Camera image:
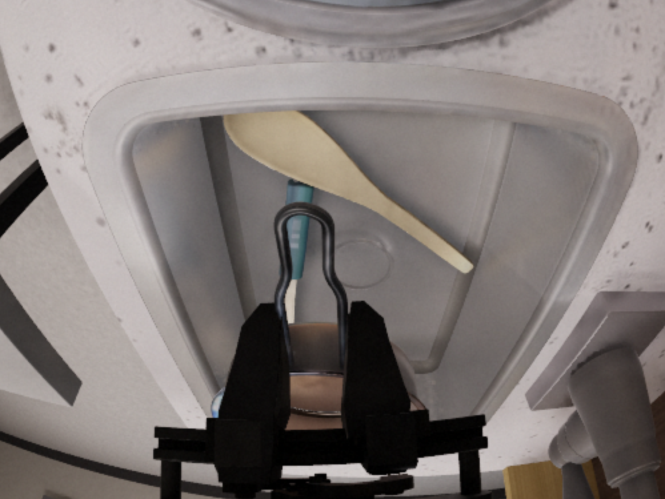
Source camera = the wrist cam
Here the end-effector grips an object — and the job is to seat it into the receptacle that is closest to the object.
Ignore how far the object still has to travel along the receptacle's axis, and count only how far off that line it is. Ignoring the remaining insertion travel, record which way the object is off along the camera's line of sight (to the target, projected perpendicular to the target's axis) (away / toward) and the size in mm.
Away, 7.4 mm
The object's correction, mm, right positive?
18.0 mm
